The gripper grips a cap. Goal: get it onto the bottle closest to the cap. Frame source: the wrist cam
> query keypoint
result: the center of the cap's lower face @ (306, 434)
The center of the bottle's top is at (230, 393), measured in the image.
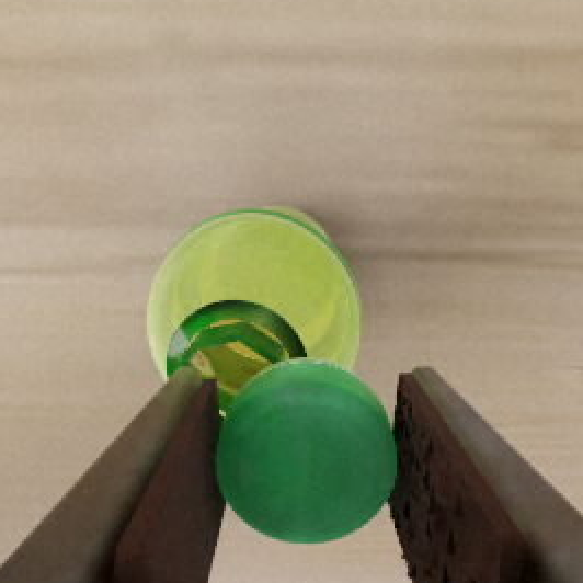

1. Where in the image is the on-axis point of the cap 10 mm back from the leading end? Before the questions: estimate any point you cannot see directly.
(306, 458)

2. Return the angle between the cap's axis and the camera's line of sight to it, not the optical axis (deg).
23

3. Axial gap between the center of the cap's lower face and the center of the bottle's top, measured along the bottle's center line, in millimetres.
12.1 mm

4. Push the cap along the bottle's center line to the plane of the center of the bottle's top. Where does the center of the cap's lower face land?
(305, 410)

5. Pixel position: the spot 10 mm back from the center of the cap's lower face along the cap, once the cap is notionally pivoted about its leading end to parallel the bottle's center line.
(306, 459)
